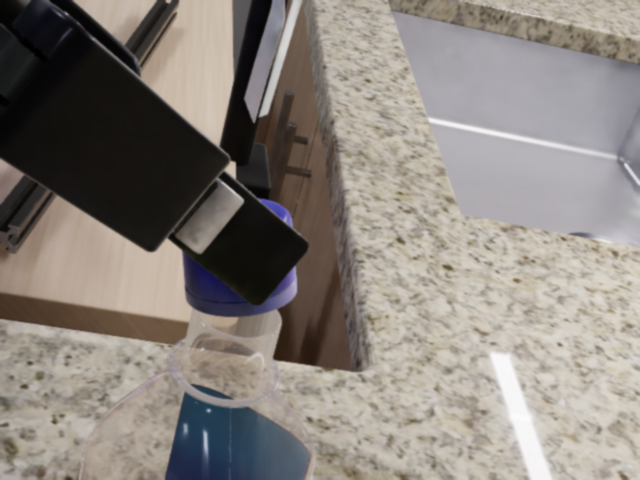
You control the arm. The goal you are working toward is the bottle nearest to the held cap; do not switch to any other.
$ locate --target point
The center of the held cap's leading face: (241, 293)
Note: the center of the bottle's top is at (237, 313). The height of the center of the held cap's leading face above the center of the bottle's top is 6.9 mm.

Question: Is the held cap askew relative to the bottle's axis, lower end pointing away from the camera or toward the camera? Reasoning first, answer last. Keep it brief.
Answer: Lower end at (241, 293)
10 mm back along its center line: (239, 259)
If it were straight, that would be at (248, 262)
The difference has a component of 2.3 px away from the camera
At about 1.91 px/mm, that's 2.3 / 1.91 = 1.2 mm
Its tail end leans asin(1.2 / 10) = 7° that way, so its lower end points toward the camera
So: toward
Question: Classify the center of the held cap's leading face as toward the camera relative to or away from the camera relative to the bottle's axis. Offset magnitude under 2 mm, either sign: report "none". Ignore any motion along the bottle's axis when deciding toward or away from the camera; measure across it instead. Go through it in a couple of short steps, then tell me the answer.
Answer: Lower end at (241, 293), bottle at (237, 313)
Gap along the axis ≈ 6.9 mm
Pushed straight on, it lands at (236, 313)
Its miss has a component of 0.3 px away from the camera
Scale that way ≈ 2.02 px/mm
Offset = 0.3 / 2.02 = 0.1 mm
So: none
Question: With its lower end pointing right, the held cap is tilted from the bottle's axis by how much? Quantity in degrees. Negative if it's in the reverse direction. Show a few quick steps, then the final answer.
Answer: Lower end at (241, 293)
10 mm back along its center line: (239, 259)
If it were straight, that would be at (248, 262)
The difference has a component of 10.5 px left
At about 3.7 px/mm, that's 10.5 / 3.7 = 2.8 mm
Its tail end leans asin(2.8 / 10) = 16° that way, so its lower end points right
So: 16
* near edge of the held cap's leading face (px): (233, 317)
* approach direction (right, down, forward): [-0.24, 0.84, 0.49]
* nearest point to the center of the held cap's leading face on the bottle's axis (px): (242, 293)
